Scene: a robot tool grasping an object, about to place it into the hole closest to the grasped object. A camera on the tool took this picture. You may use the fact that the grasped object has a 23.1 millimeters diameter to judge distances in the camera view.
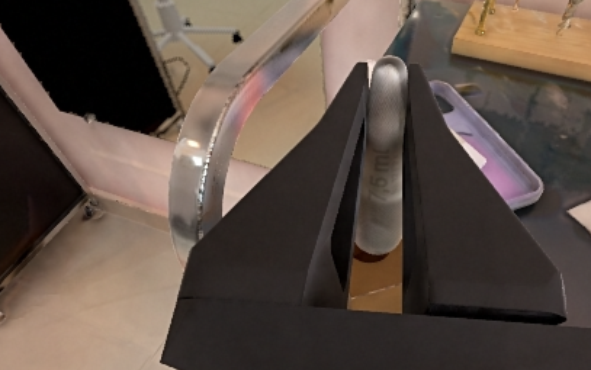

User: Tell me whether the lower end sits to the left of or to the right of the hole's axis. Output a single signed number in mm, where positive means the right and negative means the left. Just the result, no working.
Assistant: +3.6
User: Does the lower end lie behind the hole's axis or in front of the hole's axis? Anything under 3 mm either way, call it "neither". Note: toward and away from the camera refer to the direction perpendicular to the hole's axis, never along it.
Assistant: in front
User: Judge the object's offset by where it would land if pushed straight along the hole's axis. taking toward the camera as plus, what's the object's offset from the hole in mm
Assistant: +15.5 mm
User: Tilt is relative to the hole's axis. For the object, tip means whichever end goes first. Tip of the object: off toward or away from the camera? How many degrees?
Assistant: Away, 7°
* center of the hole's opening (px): (369, 243)
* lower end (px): (377, 235)
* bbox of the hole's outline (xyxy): [346, 225, 392, 262]
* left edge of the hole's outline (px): (346, 242)
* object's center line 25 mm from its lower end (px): (379, 203)
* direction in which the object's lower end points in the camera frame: [0.01, 0.50, 0.86]
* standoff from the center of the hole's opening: 28.4 mm
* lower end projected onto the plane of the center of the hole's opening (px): (375, 269)
